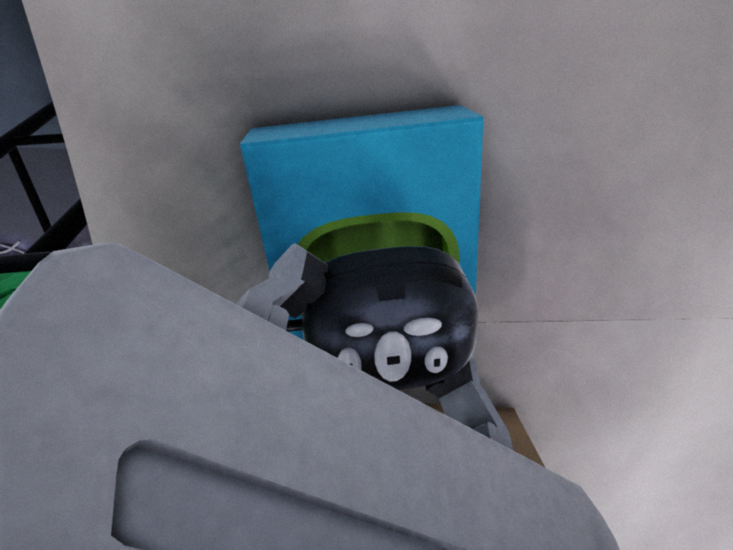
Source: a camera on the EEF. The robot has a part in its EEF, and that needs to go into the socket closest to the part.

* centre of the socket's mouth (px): [377, 280]
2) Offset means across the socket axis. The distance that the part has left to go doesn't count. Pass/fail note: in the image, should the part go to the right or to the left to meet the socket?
To the left
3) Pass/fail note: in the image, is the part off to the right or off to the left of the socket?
Off to the right
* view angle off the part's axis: 38°
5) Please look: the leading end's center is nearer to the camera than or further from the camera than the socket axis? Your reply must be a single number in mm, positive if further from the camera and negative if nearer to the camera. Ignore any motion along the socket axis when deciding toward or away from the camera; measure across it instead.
-0.9
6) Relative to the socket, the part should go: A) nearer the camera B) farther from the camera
B
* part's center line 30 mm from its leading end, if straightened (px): [395, 348]
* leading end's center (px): [384, 302]
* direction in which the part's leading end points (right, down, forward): [-0.10, -0.55, 0.83]
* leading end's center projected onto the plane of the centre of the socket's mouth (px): [378, 277]
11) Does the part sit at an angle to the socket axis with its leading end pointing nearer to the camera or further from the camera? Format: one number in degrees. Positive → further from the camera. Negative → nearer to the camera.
-4
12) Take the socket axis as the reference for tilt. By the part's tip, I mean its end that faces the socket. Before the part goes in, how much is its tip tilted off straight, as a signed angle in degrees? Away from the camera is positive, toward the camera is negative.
-4°
